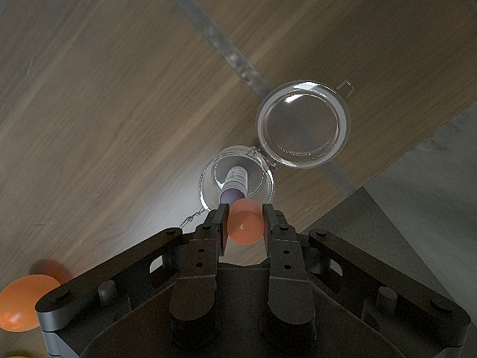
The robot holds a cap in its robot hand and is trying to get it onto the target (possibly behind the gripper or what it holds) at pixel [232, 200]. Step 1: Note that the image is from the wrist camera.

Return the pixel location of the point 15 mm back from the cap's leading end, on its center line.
(245, 222)
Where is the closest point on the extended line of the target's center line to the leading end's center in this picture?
(230, 208)
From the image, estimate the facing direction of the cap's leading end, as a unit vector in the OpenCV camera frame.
[0.05, -0.25, 0.97]
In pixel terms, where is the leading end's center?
(245, 213)
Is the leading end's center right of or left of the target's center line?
right
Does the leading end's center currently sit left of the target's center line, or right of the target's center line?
right
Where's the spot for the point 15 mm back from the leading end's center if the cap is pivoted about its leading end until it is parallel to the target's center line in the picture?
(245, 222)
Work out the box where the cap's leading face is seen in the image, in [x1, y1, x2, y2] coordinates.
[229, 198, 262, 228]
